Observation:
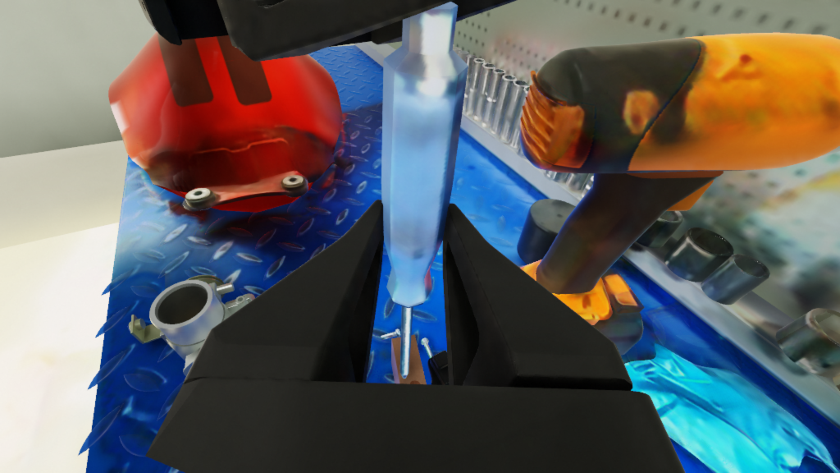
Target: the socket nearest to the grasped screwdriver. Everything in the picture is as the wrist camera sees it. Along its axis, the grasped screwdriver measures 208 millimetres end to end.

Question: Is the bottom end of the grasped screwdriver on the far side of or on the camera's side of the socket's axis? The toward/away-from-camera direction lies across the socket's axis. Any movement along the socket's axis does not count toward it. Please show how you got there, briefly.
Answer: Lower end at [404, 377], socket at [415, 384]
Gap along the axis ≈ 0.1 mm
Pushed straight in, it lands at [404, 377]
Its miss has a component of 6.1 px away from the camera
Scale that way ≈ 1.53 px/mm
Offset = 6.1 / 1.53 = 4.0 mm
Answer: far side
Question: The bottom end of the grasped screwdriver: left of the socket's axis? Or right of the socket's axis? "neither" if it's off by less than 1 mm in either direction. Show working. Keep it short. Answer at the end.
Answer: Lower end at [404, 377], socket at [415, 384]
Gap along the axis ≈ 0.1 mm
Pushed straight in, it lands at [404, 377]
Its miss has a component of 11.9 px left
Scale that way ≈ 1.5 px/mm
Offset = 11.9 / 1.5 = 7.9 mm
Answer: left
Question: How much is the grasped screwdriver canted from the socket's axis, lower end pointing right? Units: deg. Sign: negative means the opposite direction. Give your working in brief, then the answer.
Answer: Lower end at [404, 377]
50 mm back along its center line: [406, 341]
If it were straight, that would be at [407, 341]
The difference has a component of 0.5 px left
At about 1.78 px/mm, that's 0.5 / 1.78 = 0.3 mm
Its upper end leans asin(0.3 / 50) = 0° that way
Answer: 0
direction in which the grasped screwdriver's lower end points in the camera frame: [-0.06, 0.71, 0.70]
